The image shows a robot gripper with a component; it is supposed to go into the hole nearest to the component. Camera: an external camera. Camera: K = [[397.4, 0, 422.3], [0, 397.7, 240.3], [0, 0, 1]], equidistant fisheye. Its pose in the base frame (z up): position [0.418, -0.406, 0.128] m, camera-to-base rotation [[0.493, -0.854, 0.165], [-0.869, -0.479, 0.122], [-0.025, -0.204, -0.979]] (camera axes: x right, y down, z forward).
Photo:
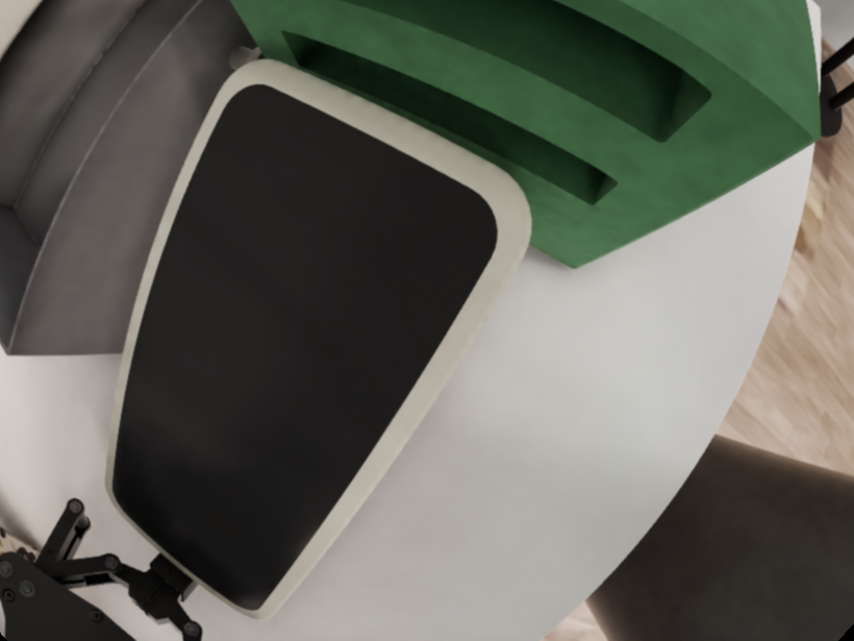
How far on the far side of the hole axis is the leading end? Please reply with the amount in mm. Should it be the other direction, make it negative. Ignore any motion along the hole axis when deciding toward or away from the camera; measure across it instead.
4
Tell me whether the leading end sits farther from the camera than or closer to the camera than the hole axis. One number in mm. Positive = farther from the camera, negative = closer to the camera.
4
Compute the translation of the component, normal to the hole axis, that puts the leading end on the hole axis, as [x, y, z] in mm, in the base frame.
[0.0, -8.4, 1.5]
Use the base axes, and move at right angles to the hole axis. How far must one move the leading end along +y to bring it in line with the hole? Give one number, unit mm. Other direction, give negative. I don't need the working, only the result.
-8
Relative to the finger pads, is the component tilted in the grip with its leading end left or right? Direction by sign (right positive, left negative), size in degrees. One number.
1.1
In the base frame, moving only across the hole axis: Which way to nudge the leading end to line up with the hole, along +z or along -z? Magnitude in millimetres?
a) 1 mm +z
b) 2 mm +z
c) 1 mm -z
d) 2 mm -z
b
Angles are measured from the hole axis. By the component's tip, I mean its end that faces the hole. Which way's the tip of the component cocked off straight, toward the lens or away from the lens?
Toward
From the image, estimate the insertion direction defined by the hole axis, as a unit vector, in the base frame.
[1.00, 0.00, 0.00]
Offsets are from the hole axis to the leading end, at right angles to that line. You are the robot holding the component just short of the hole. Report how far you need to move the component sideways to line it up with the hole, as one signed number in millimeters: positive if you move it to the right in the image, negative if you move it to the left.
+7 mm
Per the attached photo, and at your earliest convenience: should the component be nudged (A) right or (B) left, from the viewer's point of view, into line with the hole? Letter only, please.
A
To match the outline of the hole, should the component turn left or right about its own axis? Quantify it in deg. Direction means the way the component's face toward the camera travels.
left, 0.7°
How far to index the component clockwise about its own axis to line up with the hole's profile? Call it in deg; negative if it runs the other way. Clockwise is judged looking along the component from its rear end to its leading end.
-0.7
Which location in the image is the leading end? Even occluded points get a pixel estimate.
(384, 113)
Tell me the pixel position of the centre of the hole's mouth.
(433, 106)
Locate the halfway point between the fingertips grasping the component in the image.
(195, 551)
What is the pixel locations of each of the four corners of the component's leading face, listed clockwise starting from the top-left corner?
(260, 52), (525, 180), (519, 189), (287, 72)
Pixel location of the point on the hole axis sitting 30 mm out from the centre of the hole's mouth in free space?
(353, 231)
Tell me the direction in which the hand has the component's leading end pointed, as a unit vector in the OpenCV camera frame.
[0.49, -0.87, -0.09]
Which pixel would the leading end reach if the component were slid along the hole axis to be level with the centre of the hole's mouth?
(398, 93)
